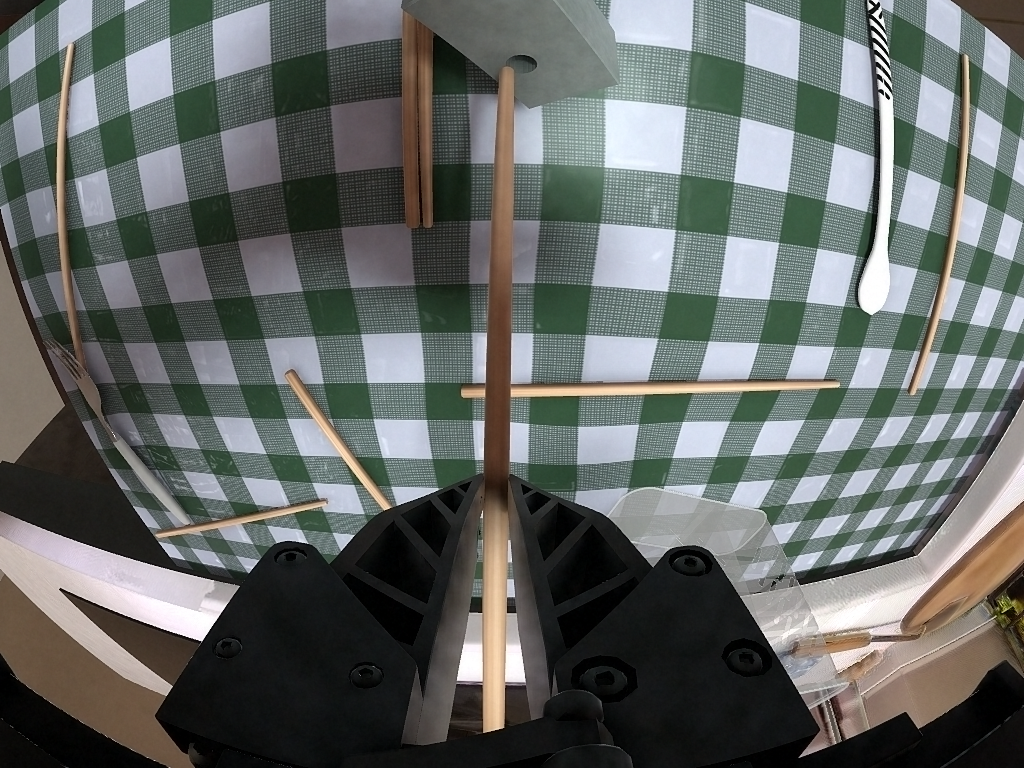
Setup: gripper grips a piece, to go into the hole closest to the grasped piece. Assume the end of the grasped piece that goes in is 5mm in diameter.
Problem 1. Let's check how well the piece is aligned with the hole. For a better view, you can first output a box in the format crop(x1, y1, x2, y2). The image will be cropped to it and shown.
crop(430, 30, 550, 150)
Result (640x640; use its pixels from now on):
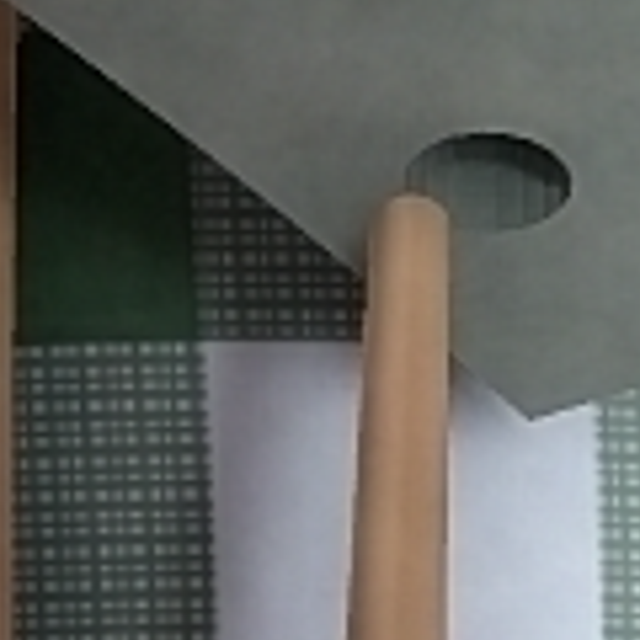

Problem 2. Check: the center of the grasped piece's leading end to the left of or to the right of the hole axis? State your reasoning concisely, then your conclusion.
Leading end at [410, 208], hole at [487, 183]
Gap along the axis ≈ 2.3 mm
Pushed straight in, it lands at [411, 179]
Its miss has a component of 76.1 px left
Scale that way ≈ 17.56 px/mm
Offset = 76.1 / 17.56 = 4.3 mm
Answer: left

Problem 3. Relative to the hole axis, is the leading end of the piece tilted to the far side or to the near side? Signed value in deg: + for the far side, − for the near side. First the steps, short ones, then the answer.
Leading end at [410, 208]
30 mm back along its center line: [396, 629]
If it were straight, that would be at [395, 638]
The difference has a component of 8.5 px to the near side
At about 9.05 px/mm, that's 8.5 / 9.05 = 0.9 mm
Its rear end leans asin(0.9 / 30) = 2° that way, so its leading end points to the far side
Answer: 2

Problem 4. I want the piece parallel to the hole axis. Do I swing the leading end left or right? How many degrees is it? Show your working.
Leading end at [410, 208]
30 mm back along its center line: [396, 629]
If it were straight, that would be at [395, 638]
The difference has a component of 1.4 px right
At about 19.3 px/mm, that's 1.4 / 19.3 = 0.1 mm
Its rear end leans asin(0.1 / 30) = 0° that way
Answer: 0 degrees

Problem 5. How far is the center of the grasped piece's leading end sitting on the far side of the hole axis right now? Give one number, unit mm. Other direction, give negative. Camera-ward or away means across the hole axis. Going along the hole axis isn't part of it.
-0.2
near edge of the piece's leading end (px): [410, 184]
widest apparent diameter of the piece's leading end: 78 px
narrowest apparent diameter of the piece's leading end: 47 px
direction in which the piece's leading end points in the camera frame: [0.02, -1.00, 0.03]
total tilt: 2 degrees
